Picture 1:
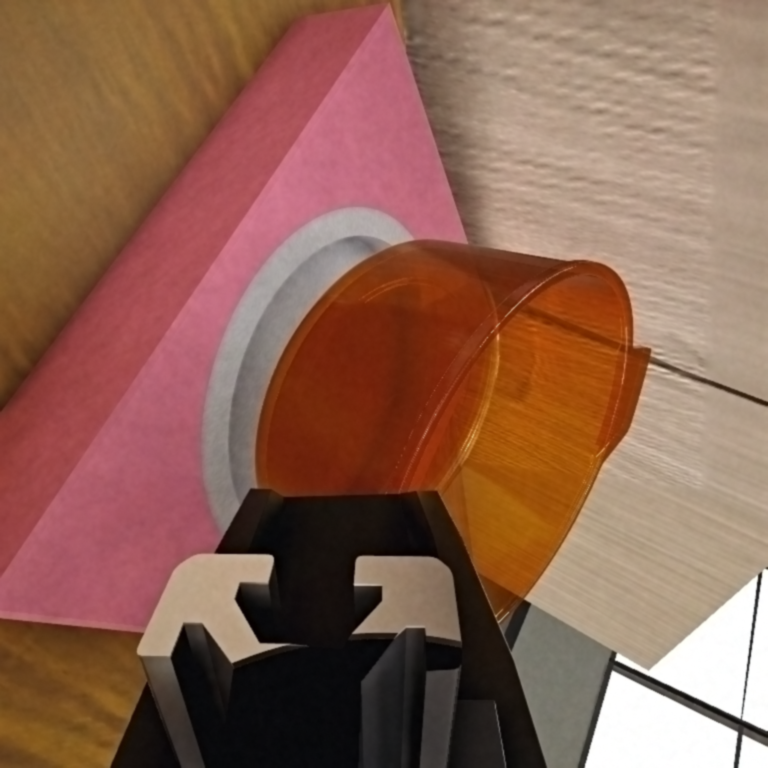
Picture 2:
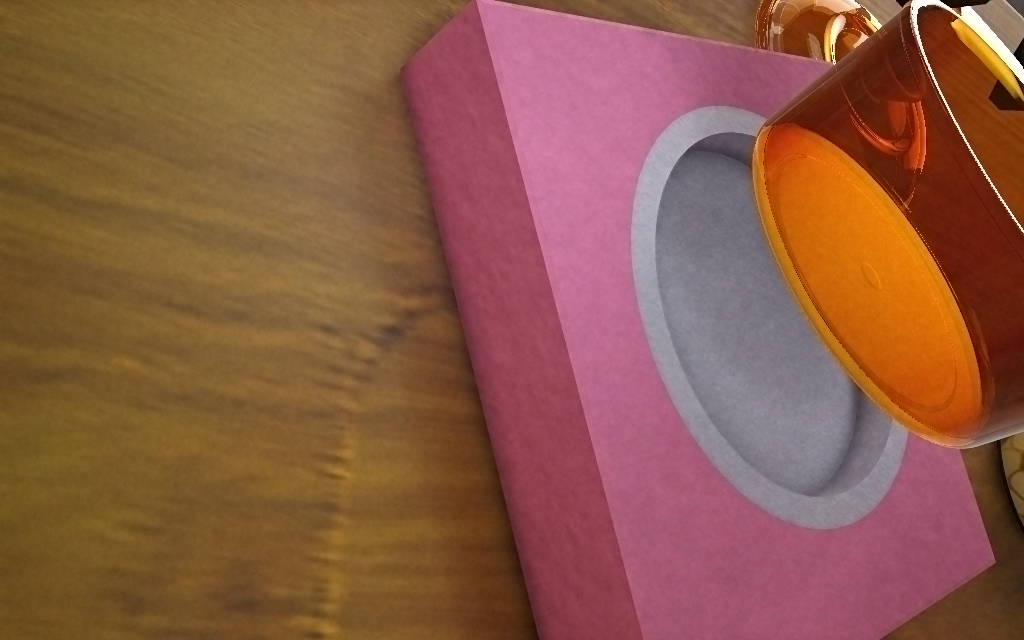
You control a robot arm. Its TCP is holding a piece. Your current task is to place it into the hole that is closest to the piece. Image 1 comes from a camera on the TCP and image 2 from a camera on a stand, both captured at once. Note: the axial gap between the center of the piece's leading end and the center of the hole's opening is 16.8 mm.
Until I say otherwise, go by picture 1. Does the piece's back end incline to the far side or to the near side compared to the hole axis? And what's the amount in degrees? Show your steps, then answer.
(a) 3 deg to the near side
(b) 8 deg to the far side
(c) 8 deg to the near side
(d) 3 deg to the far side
If it were straight, the piece would be seen about 61° from end-on
It's seen about 53° from end-on
Its back end leans 61 - 53 = 8° to the near side, so its leading end points to the far side
Answer: c
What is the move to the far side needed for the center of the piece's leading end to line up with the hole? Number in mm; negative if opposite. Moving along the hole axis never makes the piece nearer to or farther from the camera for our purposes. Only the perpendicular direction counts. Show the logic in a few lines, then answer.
Picture 1: leading end at [393, 406], hole at [351, 396]
Picture 2: leading end at [868, 276], hole at [788, 306]
Let g be the gap along the axis, d the offset away from picture 1's camera, and s the offset downward in picture 1
s ≈ -0.8 mm
In picture 1 it looks 10.4 mm out along the axis: 0.84 g + 0.55 d = 10.4
In picture 2 it looks 17.8 mm out along the axis: 0.85 g - 0.52 d - 0.11 s = 17.8
Solving: g = 16.8 mm, d = -6.7 mm
Answer: 6.7
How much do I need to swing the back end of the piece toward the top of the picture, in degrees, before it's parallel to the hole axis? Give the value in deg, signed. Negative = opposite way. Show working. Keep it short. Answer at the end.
Leading end at [393, 406]
30 mm back along its center line: [495, 459]
If it were straight, that would be at [509, 441]
The difference has a component of 20.5 px toward the bottom of the picture
At about 4.71 px/mm, that's 20.5 / 4.71 = 4.4 mm
Its back end leans asin(4.4 / 30) = 8° that way, so its leading end points toward the top of the picture
Answer: 8
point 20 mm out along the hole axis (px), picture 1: [414, 416]
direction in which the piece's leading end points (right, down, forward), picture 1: [-0.70, -0.34, 0.63]
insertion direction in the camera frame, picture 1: [-0.83, -0.24, 0.50]
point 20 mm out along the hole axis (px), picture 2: [868, 279]
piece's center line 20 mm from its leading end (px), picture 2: [955, 229]
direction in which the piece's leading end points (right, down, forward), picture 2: [-0.62, 0.45, 0.64]
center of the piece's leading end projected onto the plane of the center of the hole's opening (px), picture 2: [802, 299]
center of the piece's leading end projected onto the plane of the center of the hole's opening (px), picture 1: [339, 389]
